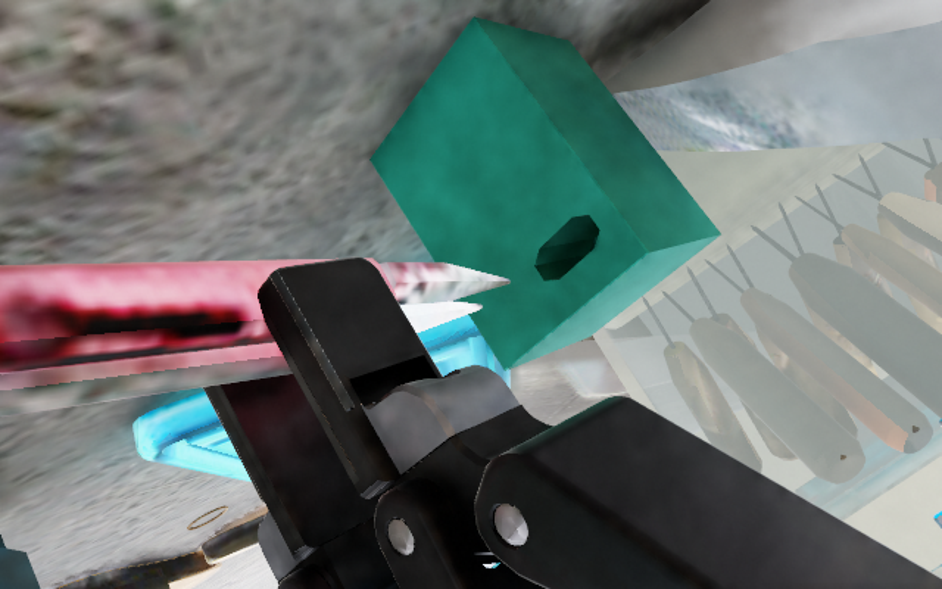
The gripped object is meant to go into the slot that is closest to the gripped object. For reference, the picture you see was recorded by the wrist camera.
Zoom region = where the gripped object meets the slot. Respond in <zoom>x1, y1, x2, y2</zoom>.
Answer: <zoom>270, 100, 620, 450</zoom>
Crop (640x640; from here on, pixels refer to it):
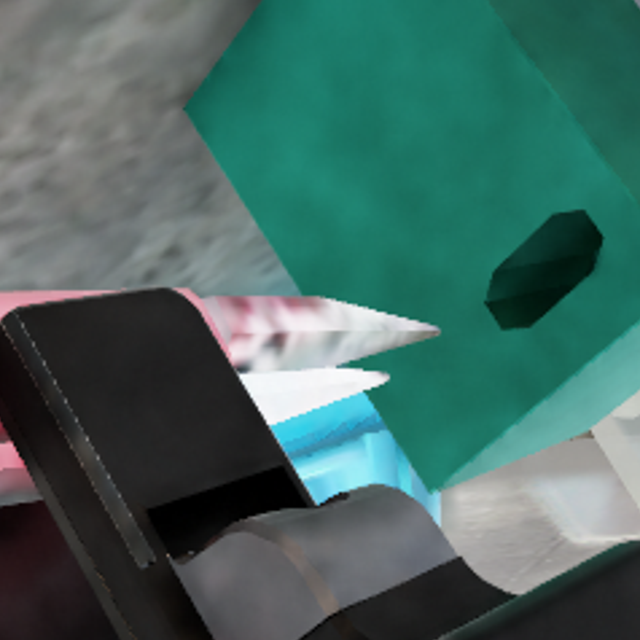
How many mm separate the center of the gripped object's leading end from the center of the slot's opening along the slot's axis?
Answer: 26 mm
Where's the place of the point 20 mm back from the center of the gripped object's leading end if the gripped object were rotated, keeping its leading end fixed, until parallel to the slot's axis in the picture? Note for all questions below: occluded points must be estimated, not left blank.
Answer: (311, 380)
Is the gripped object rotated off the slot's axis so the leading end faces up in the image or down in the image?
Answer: down
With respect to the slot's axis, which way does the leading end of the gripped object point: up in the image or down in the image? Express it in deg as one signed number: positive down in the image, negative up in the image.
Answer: 6
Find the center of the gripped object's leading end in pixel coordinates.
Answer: (412, 354)
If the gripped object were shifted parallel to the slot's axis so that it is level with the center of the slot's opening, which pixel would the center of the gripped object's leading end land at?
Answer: (518, 327)
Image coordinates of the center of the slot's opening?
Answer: (541, 271)
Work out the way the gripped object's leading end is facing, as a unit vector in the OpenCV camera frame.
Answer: [0.67, -0.05, 0.74]
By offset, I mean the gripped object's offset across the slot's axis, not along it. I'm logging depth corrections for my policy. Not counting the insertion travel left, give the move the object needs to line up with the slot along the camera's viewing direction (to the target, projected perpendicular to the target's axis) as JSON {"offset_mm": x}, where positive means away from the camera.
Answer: {"offset_mm": -6}
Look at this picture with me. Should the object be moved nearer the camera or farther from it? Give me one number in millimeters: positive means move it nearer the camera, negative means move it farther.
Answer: +6 mm
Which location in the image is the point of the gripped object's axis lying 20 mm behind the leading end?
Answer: (303, 362)
